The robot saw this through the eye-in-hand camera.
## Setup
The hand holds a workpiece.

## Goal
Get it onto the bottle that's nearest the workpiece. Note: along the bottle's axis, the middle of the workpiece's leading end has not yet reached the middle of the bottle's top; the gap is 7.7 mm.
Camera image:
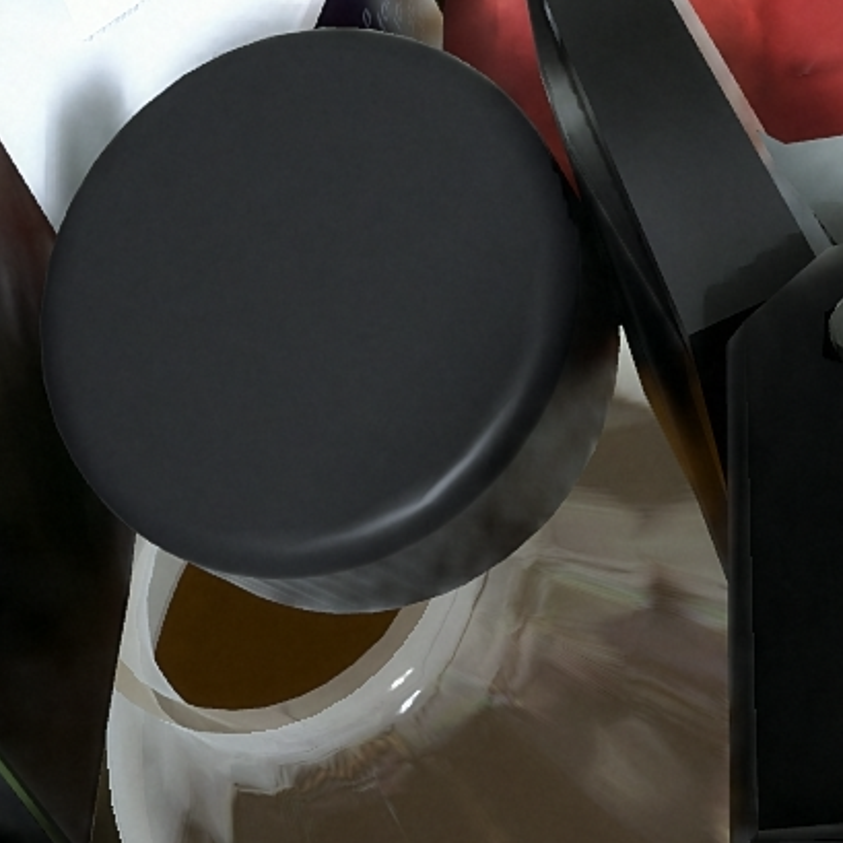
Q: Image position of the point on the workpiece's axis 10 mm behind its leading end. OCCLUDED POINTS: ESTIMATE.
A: [313, 301]

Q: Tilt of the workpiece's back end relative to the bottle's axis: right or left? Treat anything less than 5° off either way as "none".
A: none

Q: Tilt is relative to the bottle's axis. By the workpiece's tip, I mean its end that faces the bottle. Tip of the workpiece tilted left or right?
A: Left

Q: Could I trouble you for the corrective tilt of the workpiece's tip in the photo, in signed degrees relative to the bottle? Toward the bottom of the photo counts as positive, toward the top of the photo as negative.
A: +7.2°

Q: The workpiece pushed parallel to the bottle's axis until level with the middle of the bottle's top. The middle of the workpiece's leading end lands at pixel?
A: [403, 402]

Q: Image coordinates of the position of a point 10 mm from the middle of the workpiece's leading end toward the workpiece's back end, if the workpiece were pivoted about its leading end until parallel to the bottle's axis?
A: [305, 280]

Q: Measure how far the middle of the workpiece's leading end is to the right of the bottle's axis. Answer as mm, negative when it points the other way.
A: 10.0

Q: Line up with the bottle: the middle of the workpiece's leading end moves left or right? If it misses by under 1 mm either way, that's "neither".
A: left

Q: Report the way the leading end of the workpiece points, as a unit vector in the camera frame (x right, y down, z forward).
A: [0.30, 0.27, 0.92]

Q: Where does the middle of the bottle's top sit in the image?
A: [250, 518]

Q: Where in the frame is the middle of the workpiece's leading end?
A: [364, 353]

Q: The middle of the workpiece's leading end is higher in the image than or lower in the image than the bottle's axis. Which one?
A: higher

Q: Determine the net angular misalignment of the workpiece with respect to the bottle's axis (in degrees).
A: 7.6°
